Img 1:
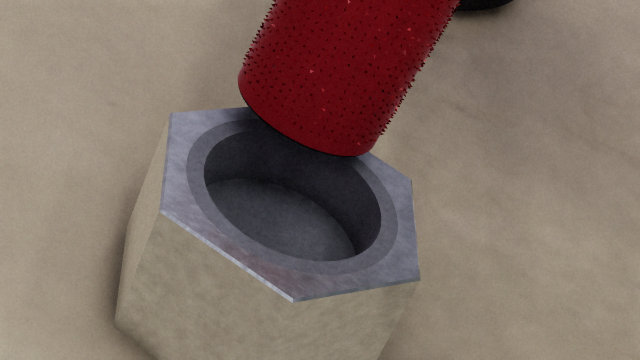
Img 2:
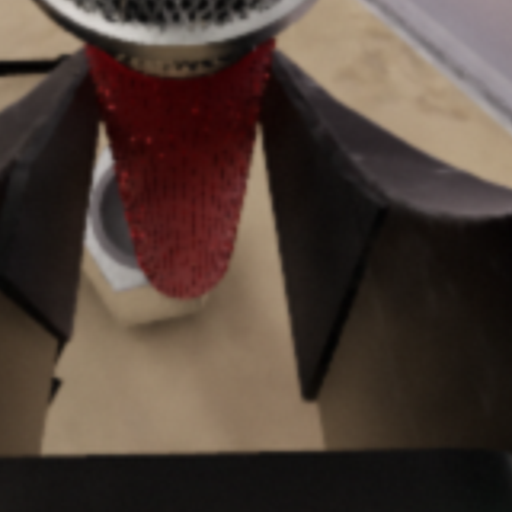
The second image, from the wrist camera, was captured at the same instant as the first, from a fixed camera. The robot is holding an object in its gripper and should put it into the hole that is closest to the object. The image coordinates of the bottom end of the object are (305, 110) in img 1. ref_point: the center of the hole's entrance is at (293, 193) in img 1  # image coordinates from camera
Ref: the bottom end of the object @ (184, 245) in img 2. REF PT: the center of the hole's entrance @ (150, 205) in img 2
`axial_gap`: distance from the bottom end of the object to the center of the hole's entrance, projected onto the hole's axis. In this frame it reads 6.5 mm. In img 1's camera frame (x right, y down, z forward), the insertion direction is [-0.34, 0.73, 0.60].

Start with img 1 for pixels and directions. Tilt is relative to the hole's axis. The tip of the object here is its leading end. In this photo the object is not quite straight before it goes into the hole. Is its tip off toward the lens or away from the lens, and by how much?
Toward the lens, 8°
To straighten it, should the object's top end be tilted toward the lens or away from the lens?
Toward the lens, 8 degrees.
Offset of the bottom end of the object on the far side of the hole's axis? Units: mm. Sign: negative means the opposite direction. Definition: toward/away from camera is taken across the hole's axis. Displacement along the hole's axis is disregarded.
24.0
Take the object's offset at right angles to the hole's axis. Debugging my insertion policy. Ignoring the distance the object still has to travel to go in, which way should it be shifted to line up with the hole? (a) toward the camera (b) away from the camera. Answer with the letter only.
a
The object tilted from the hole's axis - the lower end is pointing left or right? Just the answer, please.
left
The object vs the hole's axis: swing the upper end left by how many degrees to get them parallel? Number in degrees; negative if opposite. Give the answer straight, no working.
4
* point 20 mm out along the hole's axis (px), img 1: (323, 130)
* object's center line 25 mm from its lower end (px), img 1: (351, 28)
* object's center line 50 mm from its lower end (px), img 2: (183, 208)
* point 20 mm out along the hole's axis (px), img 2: (148, 182)
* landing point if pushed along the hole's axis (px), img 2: (184, 252)
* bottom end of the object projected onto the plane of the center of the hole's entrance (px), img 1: (296, 130)
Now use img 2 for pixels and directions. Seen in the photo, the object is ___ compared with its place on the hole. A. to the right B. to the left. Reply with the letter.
A
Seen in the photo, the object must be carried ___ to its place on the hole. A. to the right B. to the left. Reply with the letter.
B
